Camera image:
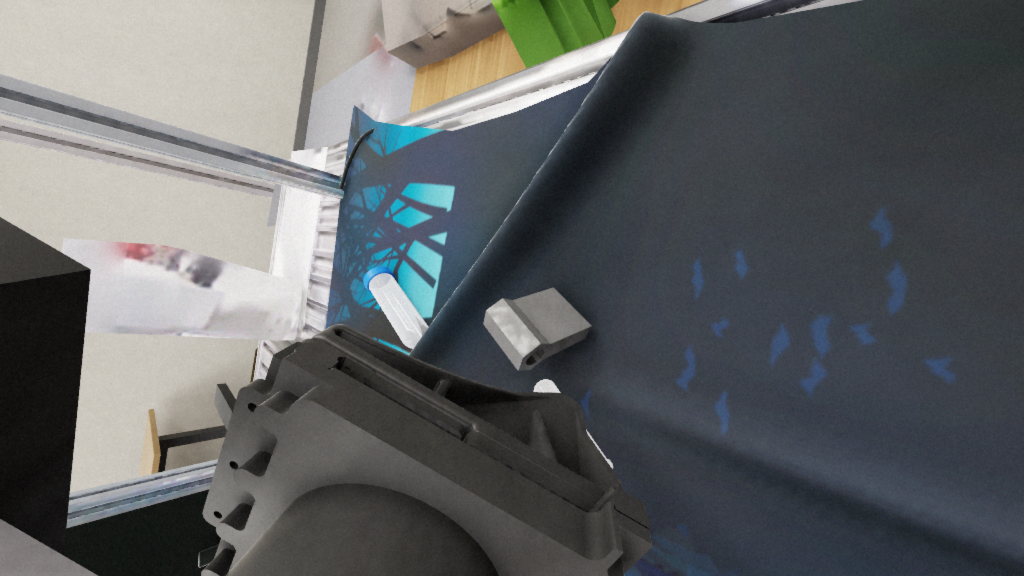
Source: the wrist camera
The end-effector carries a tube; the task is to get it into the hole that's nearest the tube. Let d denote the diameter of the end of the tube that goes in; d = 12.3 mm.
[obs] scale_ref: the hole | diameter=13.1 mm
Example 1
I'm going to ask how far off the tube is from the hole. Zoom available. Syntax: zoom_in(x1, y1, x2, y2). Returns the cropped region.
zoom_in(470, 320, 570, 420)
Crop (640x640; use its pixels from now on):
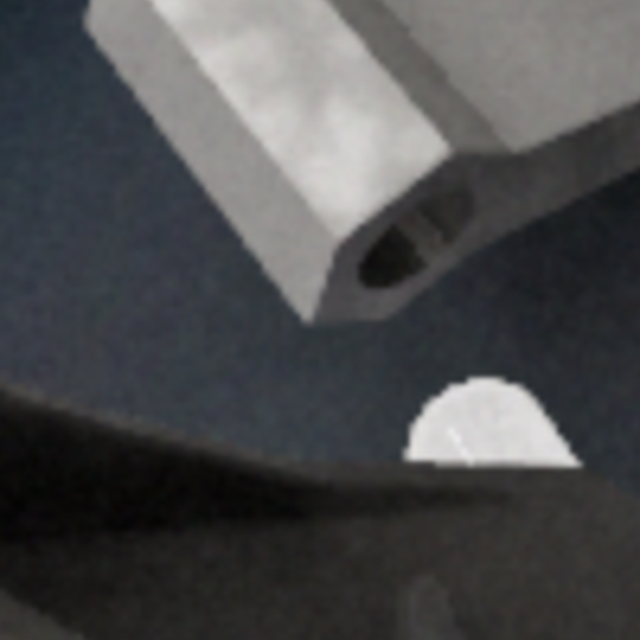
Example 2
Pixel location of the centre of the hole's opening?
x=418, y=239
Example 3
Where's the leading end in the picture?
x=450, y=405
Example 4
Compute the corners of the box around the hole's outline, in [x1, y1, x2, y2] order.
[358, 187, 476, 290]
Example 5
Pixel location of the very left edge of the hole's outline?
x=361, y=286
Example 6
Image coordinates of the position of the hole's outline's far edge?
x=434, y=261
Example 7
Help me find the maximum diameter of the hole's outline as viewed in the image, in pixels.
146
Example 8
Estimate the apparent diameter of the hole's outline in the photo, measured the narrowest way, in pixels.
55
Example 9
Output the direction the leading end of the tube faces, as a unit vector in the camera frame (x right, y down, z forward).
[-0.42, -0.52, 0.75]
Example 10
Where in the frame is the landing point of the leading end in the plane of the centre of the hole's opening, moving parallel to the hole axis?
x=358, y=286
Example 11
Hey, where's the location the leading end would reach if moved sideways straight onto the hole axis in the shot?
x=512, y=356
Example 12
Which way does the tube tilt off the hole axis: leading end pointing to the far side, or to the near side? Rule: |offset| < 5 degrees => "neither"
Far side
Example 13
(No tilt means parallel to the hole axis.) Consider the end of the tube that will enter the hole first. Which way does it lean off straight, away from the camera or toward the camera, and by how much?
Away from the camera, 15°
